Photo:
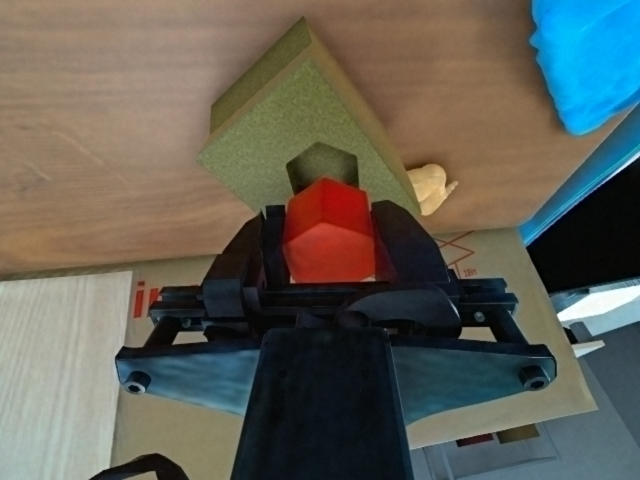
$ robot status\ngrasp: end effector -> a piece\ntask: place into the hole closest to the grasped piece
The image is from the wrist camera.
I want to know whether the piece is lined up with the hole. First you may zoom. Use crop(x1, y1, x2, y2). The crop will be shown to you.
crop(270, 110, 460, 300)
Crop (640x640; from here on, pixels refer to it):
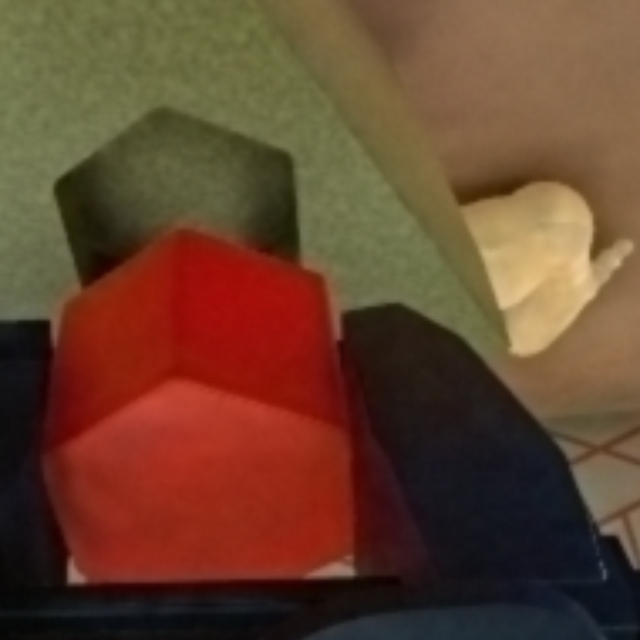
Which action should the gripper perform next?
Move the piece 3.0 mm to the left and 1.8 mm nearer to the camera. Then push it straight in.
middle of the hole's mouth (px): (180, 228)
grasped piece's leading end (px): (201, 349)
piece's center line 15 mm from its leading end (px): (201, 433)
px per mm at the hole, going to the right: 7.4
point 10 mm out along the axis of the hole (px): (179, 269)
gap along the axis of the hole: 24.4 mm
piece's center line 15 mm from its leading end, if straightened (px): (201, 432)
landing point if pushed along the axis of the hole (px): (202, 240)
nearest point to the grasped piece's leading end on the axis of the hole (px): (176, 336)
